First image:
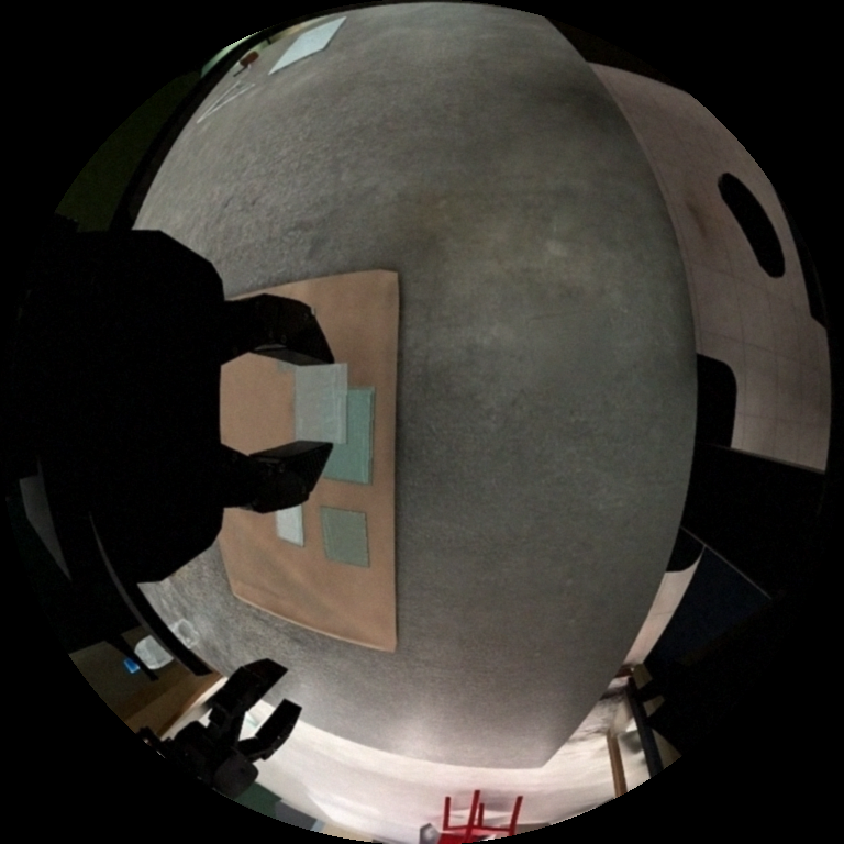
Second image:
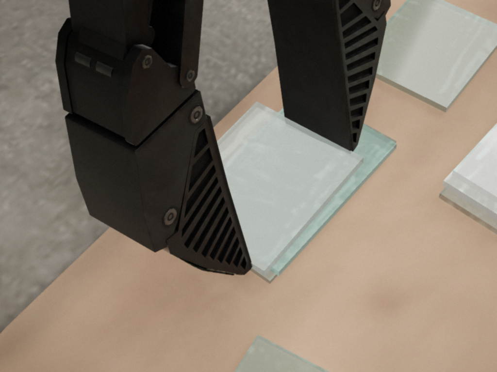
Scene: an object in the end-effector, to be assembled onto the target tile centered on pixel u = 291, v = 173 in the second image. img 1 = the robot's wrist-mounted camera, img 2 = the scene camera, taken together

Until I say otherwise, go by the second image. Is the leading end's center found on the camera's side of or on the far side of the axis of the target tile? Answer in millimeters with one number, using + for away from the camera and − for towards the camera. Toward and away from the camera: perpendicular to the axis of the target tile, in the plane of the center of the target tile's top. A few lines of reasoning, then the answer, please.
The second image: leading end at (260, 185), target tile at (291, 173)
The first image: leading end at (320, 403), target tile at (343, 435)
Let g be the gap along the axis, d the offset away from the second image's camera, and s the offset to the right in the second image
s ≈ -10.7 mm
In the second image it looks -4.5 mm out along the axis: 0.6 g + 0.8 d + 0.02 s = -4.5
In the first image it looks 11.4 mm out along the axis: 0.5 g - 0.33 d + 0.8 s = 11.4
Solving: g = 24.3 mm, d = -23.6 mm
So: -23.6

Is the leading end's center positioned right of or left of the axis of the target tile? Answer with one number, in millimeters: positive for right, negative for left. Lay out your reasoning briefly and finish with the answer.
Leading end at (260, 185), target tile at (291, 173)
Gap along the axis ≈ 24.6 mm
Pushed straight on, it lands at (261, 226)
Its miss has a component of 29.7 px left
Scale that way ≈ 2.79 px/mm
Offset = 29.7 / 2.79 = 10.6 mm
So: -10.6

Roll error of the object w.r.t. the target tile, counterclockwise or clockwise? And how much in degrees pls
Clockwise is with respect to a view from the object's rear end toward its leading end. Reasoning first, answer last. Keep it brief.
Across its leading end, its midline runs from (208, 156) to (316, 217)
Matched to the target tile, that would run from (210, 155) to (314, 218)
So it's rolled about 2° counterclockwise
So: counterclockwise, 2 degrees

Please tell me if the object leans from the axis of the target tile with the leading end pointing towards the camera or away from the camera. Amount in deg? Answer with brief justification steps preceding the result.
If it were straight, the object would be seen about 36° from end-on
It's seen about 38° from end-on
Its rear end leans 38 - 36 = 2° away from the camera, so its leading end points towards the camera
So: towards, 2 degrees
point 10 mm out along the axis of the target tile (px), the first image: (337, 437)
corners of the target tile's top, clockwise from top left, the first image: (321, 389), (371, 390), (368, 484), (319, 476)
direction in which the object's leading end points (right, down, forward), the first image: [0.18, -0.07, 0.98]
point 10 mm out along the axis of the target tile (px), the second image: (292, 156)
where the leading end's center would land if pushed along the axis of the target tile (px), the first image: (337, 403)
